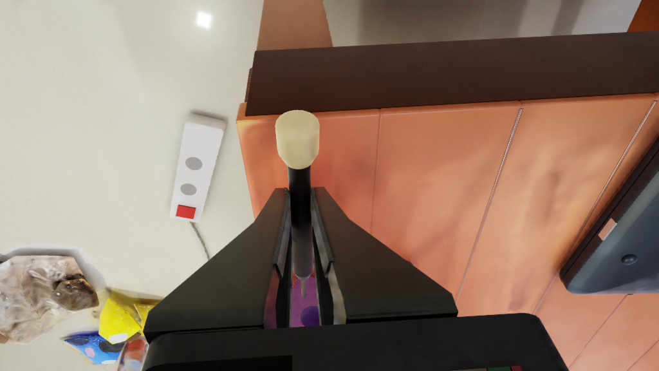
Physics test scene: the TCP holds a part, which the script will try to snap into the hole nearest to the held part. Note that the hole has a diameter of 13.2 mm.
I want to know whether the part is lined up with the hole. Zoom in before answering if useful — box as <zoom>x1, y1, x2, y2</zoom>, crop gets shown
<zoom>270, 250, 380, 360</zoom>
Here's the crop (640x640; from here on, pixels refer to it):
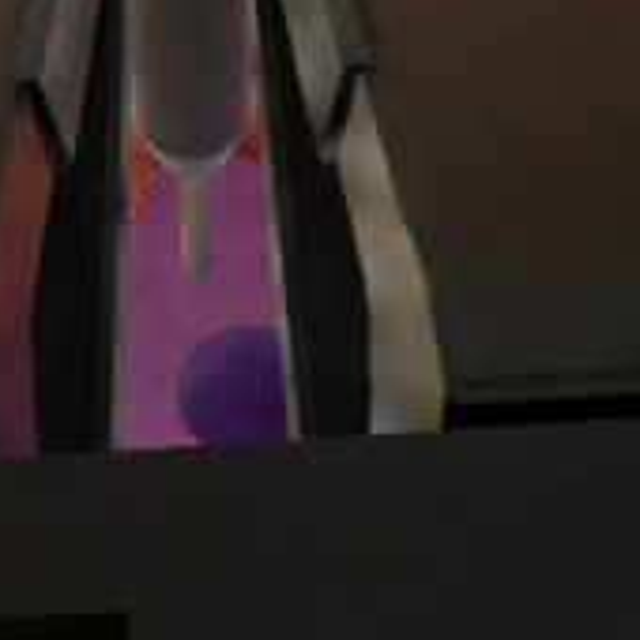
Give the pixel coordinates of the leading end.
(199,279)
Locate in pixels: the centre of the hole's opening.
(249,390)
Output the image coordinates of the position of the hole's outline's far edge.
(247,324)
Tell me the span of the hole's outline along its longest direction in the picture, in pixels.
150 px
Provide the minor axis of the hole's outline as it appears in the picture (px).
133 px
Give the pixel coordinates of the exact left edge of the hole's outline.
(174,392)
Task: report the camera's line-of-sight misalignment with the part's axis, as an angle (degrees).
26°
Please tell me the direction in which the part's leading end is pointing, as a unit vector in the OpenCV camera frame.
[-0.03, 0.66, 0.75]
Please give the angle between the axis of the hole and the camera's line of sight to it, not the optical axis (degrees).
31°
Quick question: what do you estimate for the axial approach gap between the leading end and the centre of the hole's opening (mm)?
14 mm
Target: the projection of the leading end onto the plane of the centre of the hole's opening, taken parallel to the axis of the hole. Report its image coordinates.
(201,371)
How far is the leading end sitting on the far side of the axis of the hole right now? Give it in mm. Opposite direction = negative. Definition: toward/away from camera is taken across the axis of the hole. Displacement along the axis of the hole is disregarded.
2
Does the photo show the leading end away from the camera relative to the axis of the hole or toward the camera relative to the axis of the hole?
away
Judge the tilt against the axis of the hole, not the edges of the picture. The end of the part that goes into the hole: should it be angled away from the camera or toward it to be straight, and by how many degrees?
Toward the camera, 8°
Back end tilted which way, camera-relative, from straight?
Toward the camera.
